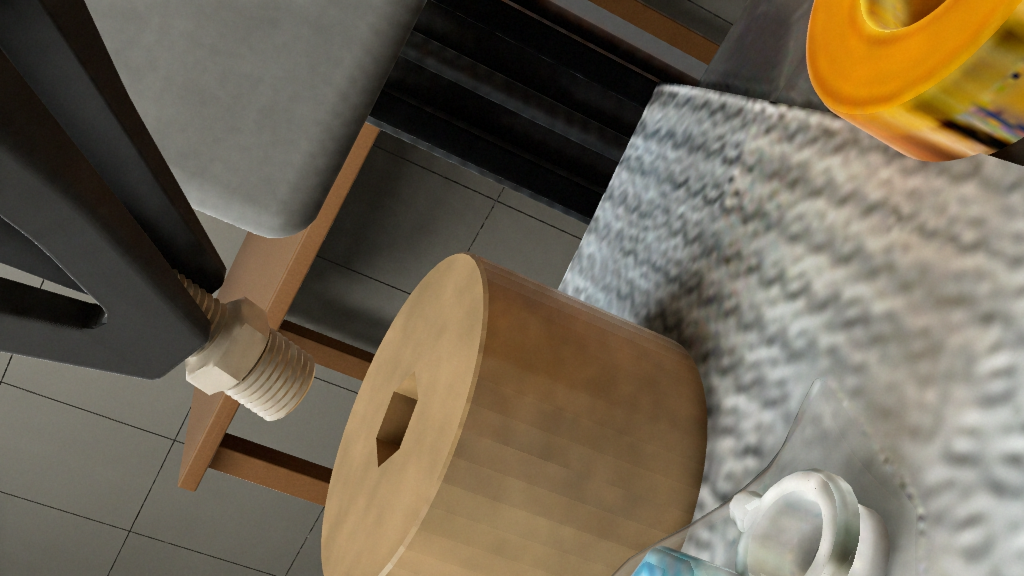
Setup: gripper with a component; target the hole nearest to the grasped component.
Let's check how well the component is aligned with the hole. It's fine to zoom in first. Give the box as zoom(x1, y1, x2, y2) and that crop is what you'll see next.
zoom(120, 206, 490, 576)
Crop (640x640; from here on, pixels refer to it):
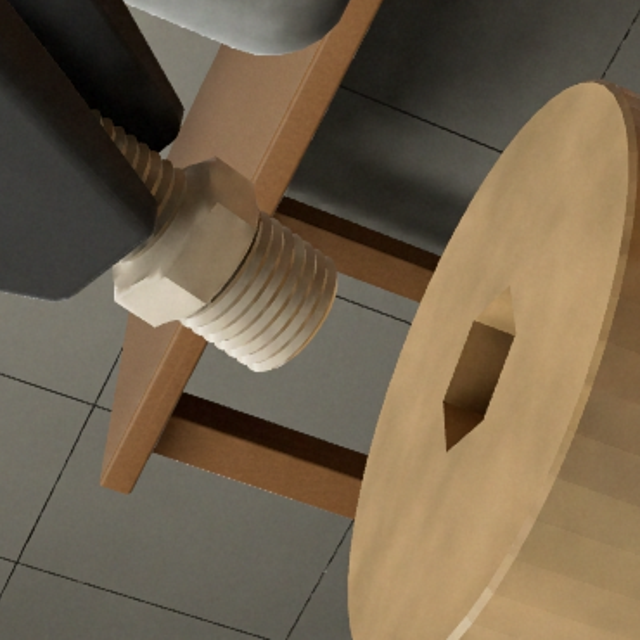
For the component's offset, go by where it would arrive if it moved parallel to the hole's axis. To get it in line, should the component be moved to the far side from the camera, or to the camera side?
To the camera side, 6.1 mm.
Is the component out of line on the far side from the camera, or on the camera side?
On the far side from the camera, 6.1 mm.
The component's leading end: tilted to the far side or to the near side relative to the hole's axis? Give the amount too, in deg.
Far side, 14°
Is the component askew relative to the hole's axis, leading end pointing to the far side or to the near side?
Far side
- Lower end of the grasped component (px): (295, 316)
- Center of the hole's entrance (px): (478, 368)
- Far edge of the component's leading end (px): (271, 303)
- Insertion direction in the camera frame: [0.87, 0.37, 0.34]
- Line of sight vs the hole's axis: 73°
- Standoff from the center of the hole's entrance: 1.78 cm
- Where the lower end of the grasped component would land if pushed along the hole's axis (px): (457, 375)
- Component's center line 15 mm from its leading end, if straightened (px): (151, 263)
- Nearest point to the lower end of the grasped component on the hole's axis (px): (312, 307)
